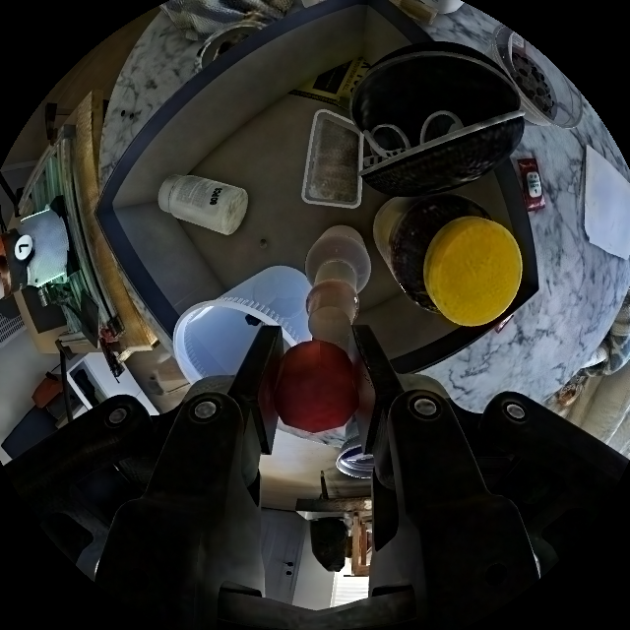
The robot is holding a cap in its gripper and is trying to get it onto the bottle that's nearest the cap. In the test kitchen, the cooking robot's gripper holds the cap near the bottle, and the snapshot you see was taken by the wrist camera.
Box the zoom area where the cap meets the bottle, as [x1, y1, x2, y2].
[200, 270, 380, 450]
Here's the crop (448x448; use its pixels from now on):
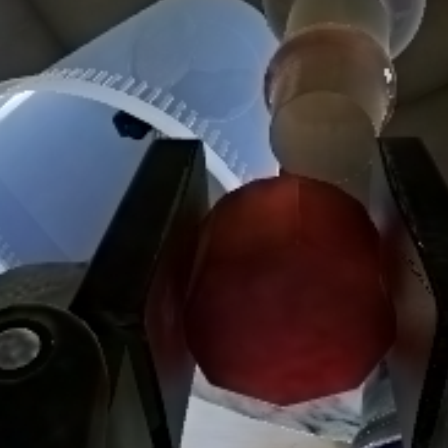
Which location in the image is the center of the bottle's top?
(322, 140)
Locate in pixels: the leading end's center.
(287, 258)
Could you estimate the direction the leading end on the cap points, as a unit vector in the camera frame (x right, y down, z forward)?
[-0.01, -0.37, 0.93]
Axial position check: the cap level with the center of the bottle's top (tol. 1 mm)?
no
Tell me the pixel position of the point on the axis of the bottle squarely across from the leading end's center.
(304, 250)
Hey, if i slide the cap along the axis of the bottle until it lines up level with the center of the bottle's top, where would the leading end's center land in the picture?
(309, 148)
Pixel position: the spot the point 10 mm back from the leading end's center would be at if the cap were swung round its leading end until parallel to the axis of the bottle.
(276, 314)
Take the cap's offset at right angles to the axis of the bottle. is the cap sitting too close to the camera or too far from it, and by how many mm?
too far from the camera, 2 mm
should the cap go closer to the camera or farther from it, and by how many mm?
closer to the camera, 2 mm
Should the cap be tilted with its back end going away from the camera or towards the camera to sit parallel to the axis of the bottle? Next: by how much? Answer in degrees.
6.5° away
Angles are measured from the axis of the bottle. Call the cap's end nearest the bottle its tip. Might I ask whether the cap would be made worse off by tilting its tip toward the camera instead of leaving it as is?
No
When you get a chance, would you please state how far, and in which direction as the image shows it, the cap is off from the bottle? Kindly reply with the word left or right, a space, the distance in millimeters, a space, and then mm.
left 2 mm
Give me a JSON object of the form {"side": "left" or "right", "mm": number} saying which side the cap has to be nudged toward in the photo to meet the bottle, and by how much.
{"side": "right", "mm": 2}
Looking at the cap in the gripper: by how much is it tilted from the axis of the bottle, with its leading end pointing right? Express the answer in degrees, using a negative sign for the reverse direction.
-7.3
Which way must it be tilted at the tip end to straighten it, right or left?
right
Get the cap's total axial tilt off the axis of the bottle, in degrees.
9.8
